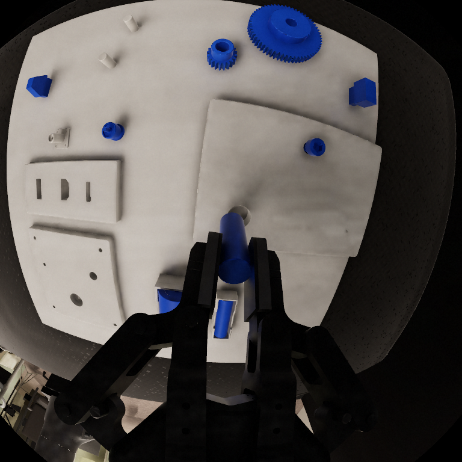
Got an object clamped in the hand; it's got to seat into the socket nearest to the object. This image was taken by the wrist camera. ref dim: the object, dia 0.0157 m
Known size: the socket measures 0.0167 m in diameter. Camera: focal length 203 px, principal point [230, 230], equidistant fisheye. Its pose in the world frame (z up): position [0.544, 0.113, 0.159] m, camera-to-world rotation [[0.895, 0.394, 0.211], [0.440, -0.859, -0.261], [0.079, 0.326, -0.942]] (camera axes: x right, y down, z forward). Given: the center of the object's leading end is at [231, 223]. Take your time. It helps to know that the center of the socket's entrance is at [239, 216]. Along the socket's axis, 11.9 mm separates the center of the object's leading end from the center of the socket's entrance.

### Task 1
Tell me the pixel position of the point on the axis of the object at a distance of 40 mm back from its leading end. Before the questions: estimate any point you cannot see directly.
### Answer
[234, 260]
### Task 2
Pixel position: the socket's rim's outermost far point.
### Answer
[242, 227]
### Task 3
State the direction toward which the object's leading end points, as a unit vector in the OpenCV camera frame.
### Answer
[-0.02, -0.49, 0.87]
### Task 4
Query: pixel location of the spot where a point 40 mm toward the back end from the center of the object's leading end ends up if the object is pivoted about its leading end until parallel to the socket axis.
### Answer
[238, 247]
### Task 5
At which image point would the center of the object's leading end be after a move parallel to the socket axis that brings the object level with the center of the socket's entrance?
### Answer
[230, 218]
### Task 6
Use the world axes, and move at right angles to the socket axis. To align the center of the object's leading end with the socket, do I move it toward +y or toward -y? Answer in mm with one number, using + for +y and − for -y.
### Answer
3.5
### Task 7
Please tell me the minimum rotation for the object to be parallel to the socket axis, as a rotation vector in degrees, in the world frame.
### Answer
[-11, -2, 0]
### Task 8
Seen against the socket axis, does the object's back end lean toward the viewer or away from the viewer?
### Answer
away
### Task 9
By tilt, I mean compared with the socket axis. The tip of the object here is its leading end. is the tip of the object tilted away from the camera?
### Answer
no
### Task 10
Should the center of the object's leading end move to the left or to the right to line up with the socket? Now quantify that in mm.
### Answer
right, 6.1 mm
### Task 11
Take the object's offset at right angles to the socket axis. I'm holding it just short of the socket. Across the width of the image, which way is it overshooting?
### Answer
To the left.
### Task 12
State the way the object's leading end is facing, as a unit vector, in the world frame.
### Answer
[-0.03, 0.19, -0.98]
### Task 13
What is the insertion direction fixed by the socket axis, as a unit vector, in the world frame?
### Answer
[0.00, 0.00, -1.00]
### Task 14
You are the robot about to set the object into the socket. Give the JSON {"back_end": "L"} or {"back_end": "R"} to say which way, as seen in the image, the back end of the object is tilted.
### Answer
{"back_end": "L"}
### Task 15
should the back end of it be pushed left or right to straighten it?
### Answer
right
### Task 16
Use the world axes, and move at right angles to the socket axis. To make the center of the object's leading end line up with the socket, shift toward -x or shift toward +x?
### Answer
+x
